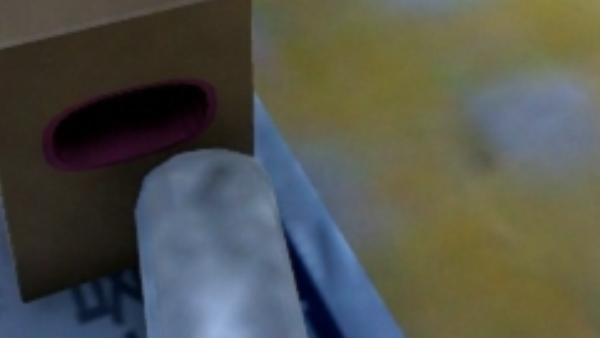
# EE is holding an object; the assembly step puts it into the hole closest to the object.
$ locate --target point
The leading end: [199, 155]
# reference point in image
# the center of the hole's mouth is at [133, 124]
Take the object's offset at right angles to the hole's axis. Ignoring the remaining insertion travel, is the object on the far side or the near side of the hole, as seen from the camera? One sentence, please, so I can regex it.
It is on the far side.
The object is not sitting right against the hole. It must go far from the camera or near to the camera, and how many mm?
Near to the camera, by 7 mm.
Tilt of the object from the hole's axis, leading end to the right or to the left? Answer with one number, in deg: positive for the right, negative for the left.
12
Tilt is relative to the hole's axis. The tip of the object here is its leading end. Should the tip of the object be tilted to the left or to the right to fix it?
The tip should be tilted to the left.
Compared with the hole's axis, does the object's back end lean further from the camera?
Yes
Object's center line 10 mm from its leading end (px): [209, 233]
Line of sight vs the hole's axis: 45°
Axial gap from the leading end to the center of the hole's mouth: 2 mm
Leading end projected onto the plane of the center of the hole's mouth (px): [194, 143]
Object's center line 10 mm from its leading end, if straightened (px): [228, 221]
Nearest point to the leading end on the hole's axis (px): [137, 136]
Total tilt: 13°
